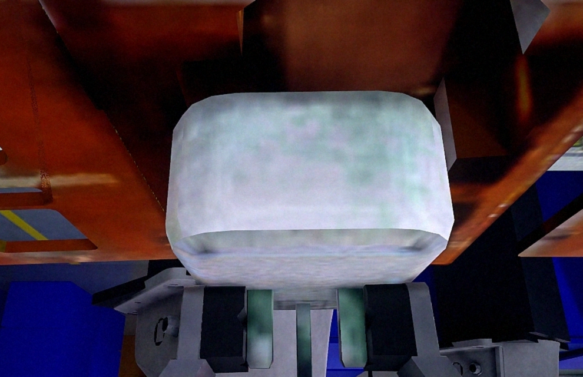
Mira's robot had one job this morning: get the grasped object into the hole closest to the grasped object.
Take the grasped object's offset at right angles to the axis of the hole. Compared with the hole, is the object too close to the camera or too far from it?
Too far
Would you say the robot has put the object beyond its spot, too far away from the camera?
Yes
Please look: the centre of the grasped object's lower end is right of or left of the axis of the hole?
Left
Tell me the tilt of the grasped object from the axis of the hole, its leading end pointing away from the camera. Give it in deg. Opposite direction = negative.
-2
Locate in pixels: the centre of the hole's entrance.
(366, 116)
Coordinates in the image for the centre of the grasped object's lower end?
(302, 168)
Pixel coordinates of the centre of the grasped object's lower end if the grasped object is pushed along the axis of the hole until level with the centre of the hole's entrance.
(301, 128)
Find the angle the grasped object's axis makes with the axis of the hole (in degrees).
2
